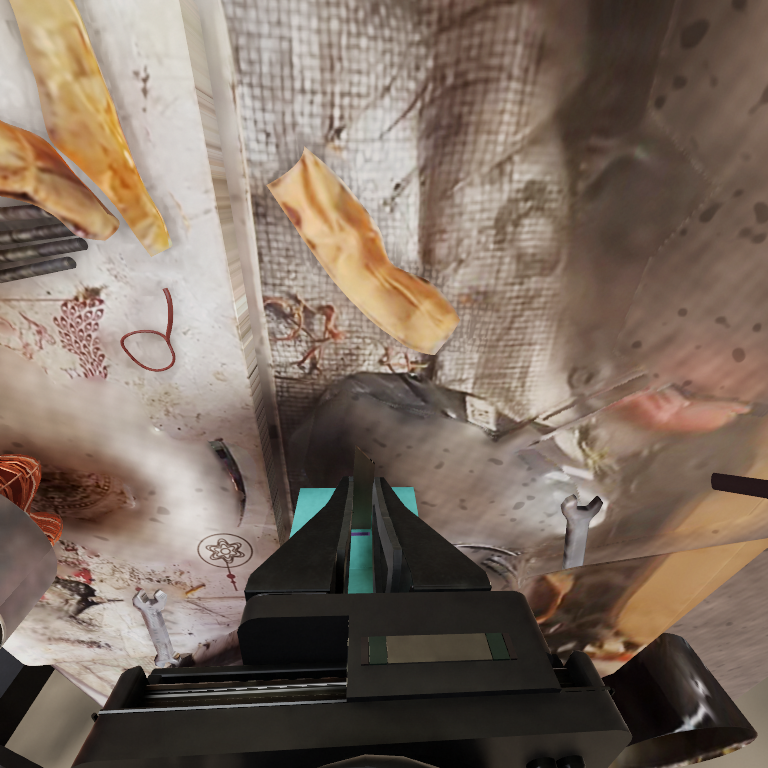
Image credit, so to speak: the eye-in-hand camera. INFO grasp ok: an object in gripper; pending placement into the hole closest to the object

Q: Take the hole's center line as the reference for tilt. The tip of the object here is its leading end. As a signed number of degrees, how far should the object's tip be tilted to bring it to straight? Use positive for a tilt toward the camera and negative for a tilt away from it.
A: +5°
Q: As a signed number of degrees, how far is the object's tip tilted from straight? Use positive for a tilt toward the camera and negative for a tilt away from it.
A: -5°
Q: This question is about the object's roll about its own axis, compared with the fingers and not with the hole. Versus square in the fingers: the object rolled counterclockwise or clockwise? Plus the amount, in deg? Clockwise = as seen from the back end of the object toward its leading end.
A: 0°
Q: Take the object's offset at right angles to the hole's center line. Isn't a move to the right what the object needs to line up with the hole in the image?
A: No
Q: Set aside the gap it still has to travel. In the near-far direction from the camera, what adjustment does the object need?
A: Move it nearer the camera.
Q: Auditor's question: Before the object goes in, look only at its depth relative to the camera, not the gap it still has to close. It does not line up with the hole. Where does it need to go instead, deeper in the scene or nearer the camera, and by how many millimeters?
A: Nearer the camera, 3 mm
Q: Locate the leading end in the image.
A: [359, 528]
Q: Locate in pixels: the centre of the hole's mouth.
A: [356, 534]
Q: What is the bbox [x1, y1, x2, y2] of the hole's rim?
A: [344, 532, 368, 535]
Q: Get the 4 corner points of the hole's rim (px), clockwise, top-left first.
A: [344, 532], [368, 532], [368, 535], [344, 535]
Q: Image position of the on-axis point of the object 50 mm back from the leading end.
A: [362, 468]
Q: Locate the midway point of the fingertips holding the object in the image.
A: [362, 486]
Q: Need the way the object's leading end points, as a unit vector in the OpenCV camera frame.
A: [-0.07, 0.82, 0.57]
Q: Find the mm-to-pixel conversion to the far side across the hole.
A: 1.6
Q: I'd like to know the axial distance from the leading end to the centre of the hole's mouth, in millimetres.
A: 1 mm
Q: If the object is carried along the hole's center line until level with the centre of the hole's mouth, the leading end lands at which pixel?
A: [359, 529]
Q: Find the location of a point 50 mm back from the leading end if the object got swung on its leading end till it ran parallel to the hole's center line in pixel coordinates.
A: [360, 461]
